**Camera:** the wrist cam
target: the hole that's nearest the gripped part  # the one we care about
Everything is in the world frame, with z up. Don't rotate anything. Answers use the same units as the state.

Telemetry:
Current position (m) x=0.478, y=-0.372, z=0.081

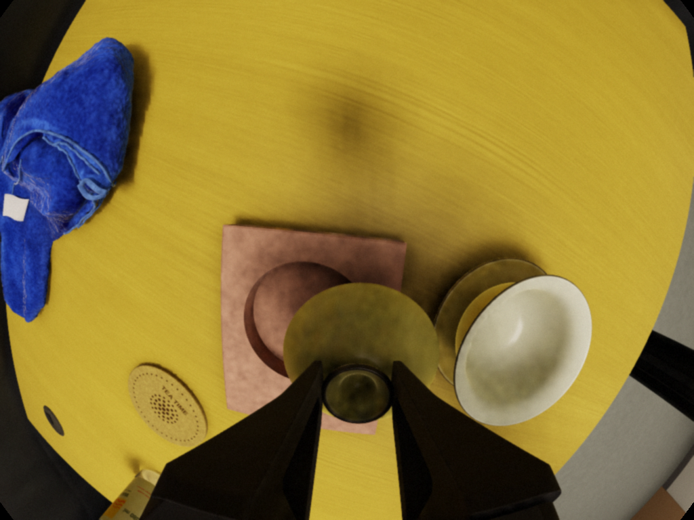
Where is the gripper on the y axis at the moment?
-0.372

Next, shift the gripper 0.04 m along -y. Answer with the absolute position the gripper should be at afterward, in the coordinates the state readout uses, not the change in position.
x=0.478, y=-0.412, z=0.081
